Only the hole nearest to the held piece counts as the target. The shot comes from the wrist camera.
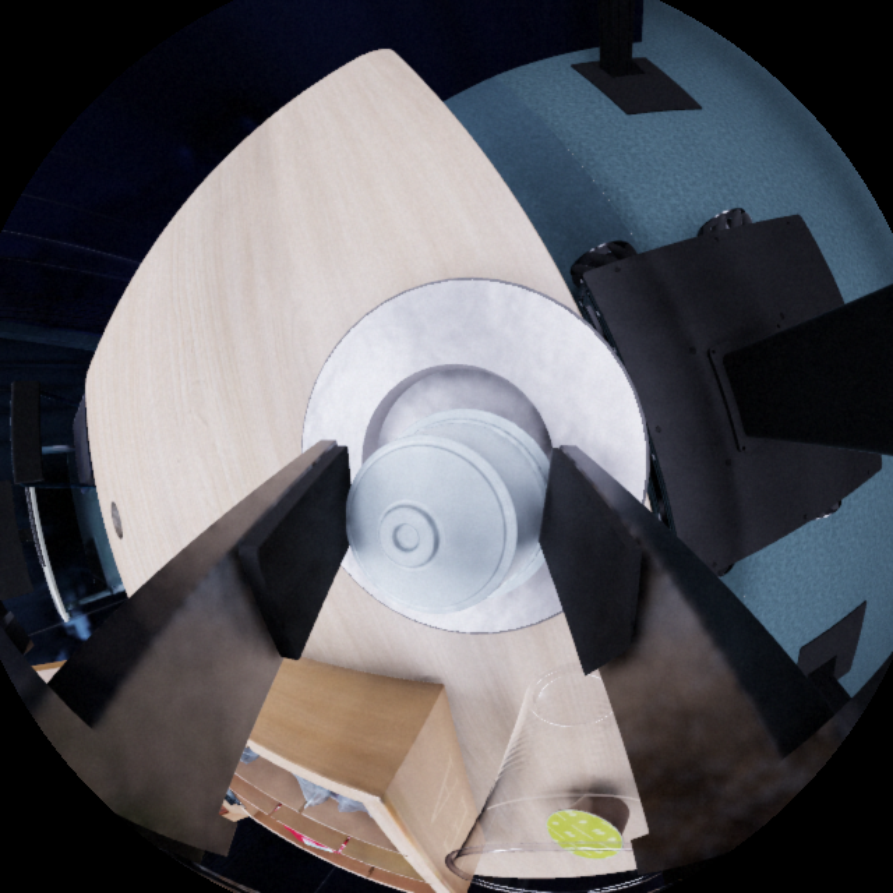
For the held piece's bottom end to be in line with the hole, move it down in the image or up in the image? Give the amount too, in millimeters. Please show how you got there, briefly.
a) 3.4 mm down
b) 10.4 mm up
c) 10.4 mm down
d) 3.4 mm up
Leading end at [461, 507], hole at [449, 467]
Gap along the axis ≈ 4.8 mm
Pushed straight in, it lands at [465, 503]
Its miss has a component of 35.3 px down in the image
Scale that way ≈ 3.38 px/mm
Offset = 35.3 / 3.38 = 10.4 mm
Final answer: b

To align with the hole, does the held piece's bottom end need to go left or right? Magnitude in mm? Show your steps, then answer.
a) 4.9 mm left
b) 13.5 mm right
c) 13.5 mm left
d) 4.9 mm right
Leading end at [461, 507], hole at [449, 467]
Gap along the axis ≈ 4.8 mm
Pushed straight in, it lands at [465, 503]
Its miss has a component of 16.3 px right
Scale that way ≈ 3.32 px/mm
Offset = 16.3 / 3.32 = 4.9 mm
Final answer: a

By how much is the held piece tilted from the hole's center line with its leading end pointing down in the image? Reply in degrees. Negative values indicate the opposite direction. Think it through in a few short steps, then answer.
Leading end at [461, 507]
30 mm back along its center line: [418, 531]
If it were straight, that would be at [420, 544]
The difference has a component of 12.9 px up in the image
At about 4.75 px/mm, that's 12.9 / 4.75 = 2.7 mm
Its back end leans asin(2.7 / 30) = 5° that way, so its leading end points down in the image
Final answer: 5
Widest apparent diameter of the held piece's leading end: 191 px
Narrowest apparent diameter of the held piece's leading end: 182 px
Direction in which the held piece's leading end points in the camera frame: [0.32, 0.01, 0.95]
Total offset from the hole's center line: 11.5 mm
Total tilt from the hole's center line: 5°
